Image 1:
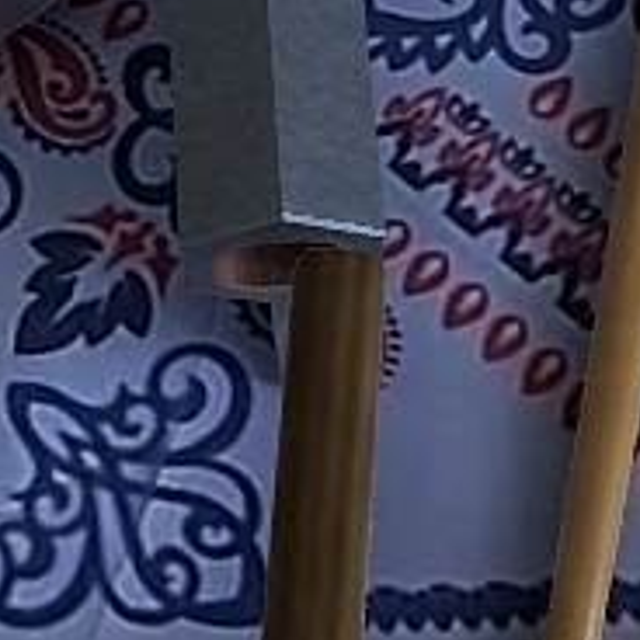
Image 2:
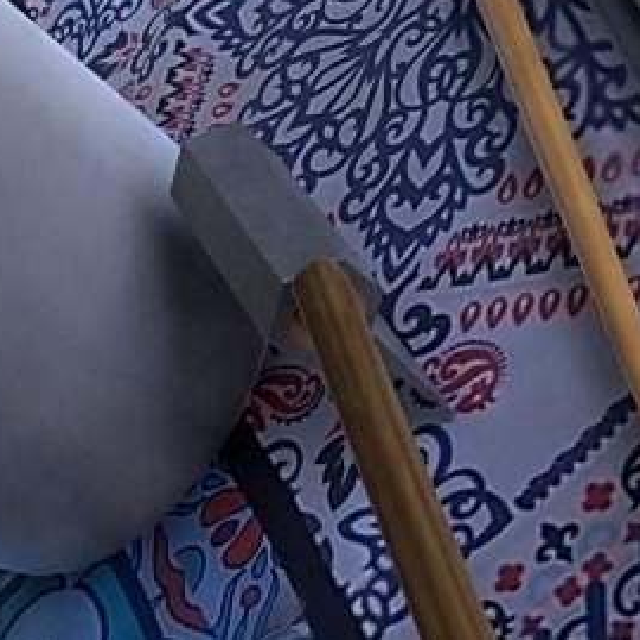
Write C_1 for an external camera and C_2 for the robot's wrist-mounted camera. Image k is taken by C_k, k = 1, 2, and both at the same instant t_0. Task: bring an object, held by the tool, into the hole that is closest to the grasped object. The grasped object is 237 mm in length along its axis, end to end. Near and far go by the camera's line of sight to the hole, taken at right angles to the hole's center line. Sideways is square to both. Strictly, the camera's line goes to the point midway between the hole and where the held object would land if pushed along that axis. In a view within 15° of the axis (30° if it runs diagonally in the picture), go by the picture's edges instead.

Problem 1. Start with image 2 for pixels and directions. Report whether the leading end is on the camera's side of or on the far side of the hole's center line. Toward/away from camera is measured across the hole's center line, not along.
Camera's side

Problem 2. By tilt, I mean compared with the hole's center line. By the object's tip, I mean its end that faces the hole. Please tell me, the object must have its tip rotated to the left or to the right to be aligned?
To the left.

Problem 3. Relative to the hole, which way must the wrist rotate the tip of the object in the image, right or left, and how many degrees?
Left, 9 degrees
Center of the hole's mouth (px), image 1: (283, 265)
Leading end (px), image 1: (340, 263)
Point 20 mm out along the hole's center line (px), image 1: (300, 503)
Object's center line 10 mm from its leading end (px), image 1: (331, 384)
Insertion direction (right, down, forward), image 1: [-0.07, -0.93, 0.36]
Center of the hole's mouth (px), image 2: (326, 316)
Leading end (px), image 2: (318, 278)
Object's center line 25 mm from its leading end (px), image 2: (361, 389)
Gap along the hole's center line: 3.4 mm
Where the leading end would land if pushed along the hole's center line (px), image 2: (309, 266)
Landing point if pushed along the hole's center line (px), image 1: (337, 223)
